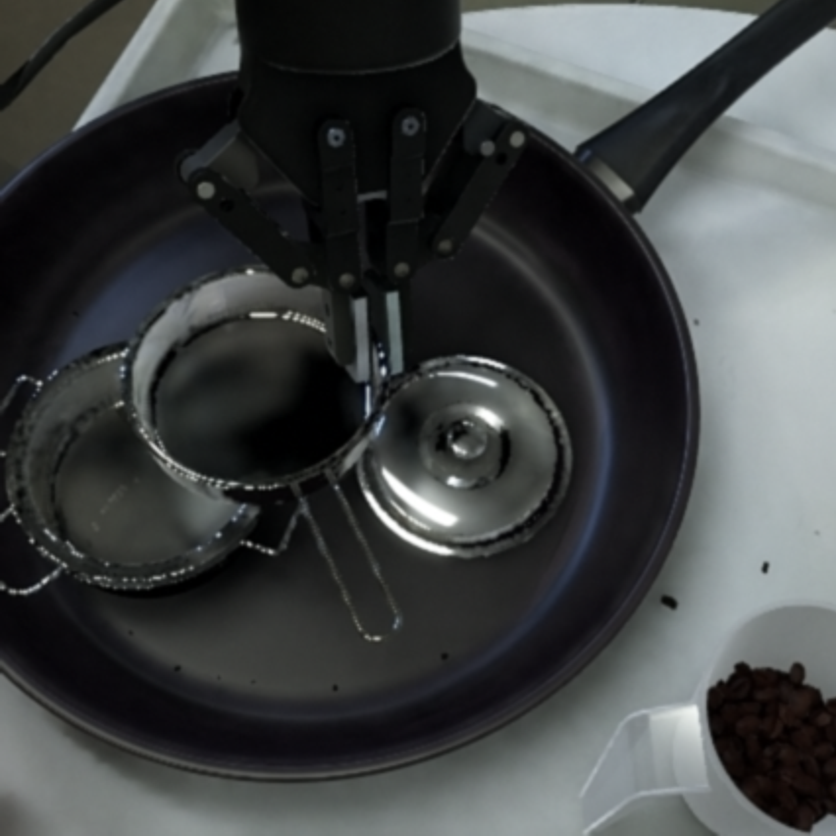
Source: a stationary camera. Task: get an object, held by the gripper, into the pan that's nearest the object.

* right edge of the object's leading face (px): x=374, y=391
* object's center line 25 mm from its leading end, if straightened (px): x=257, y=375
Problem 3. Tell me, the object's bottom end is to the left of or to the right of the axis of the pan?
left
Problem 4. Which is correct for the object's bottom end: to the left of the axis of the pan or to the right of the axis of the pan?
left
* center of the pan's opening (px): x=311, y=371
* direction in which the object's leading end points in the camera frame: [-0.08, 0.56, 0.82]
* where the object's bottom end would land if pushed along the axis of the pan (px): x=263, y=410
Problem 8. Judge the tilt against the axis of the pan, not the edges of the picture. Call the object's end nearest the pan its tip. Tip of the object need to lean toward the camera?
No
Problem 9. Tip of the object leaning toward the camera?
Yes
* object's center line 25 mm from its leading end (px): x=257, y=369
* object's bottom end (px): x=262, y=404
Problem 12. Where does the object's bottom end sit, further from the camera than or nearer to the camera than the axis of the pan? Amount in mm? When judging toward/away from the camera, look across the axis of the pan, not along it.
nearer, 14.8 mm
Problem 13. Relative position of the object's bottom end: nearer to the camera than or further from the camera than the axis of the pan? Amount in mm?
nearer, 14.8 mm
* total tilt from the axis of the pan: 6°
